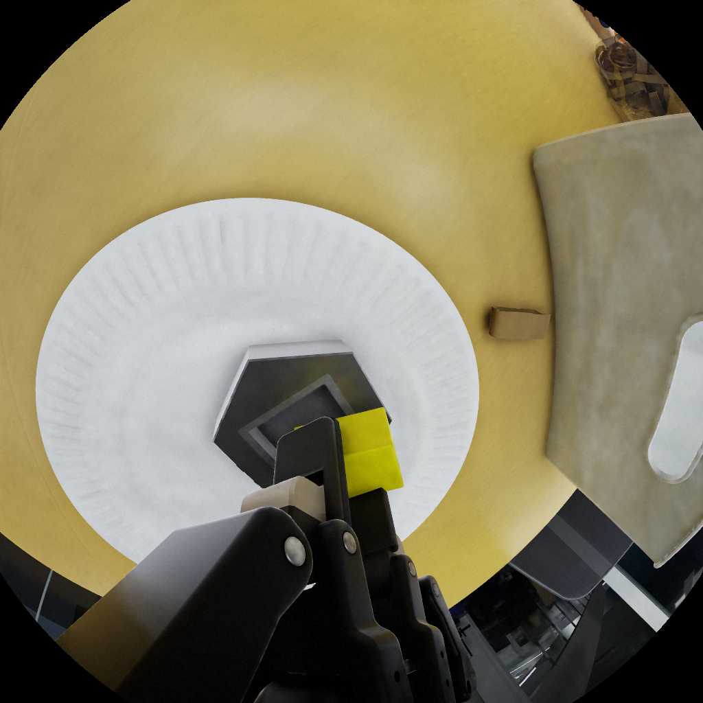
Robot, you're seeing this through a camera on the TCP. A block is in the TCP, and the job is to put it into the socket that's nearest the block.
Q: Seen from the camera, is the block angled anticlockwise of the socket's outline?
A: No
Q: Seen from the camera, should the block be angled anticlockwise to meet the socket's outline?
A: Yes
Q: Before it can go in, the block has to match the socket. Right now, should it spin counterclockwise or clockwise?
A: counterclockwise
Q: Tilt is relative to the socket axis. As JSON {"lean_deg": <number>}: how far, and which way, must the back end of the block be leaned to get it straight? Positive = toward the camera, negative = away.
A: {"lean_deg": 9}
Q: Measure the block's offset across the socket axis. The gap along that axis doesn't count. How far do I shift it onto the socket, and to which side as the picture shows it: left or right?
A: 14.0 mm to the left
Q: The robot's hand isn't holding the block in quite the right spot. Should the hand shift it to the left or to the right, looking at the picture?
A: It should shift it to the left.
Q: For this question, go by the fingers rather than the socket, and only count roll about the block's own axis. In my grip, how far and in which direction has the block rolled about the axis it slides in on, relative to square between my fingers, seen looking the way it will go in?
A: 15° clockwise
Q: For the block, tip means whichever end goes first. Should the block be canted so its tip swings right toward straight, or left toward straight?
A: Left
